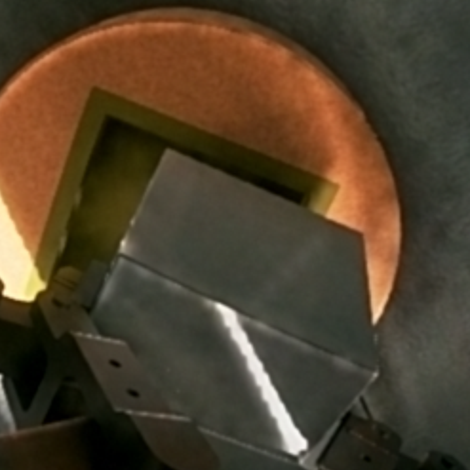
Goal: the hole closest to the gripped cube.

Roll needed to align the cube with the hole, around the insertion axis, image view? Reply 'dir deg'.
ccw 2.1
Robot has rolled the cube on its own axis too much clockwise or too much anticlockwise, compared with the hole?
clockwise
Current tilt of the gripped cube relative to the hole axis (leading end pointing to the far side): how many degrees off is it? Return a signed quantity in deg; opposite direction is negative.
-1.4
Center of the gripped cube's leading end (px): [223, 277]
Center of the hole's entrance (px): [169, 248]
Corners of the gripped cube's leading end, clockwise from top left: [167, 146], [364, 232], [270, 383], [95, 312]
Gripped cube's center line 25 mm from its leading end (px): [216, 318]
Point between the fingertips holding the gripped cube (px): [204, 343]
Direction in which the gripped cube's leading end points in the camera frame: [0.10, -0.28, 0.95]
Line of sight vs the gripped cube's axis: 30.9°
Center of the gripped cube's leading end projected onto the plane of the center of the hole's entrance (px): [225, 264]
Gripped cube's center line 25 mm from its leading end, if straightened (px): [216, 316]
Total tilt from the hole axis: 1.4°
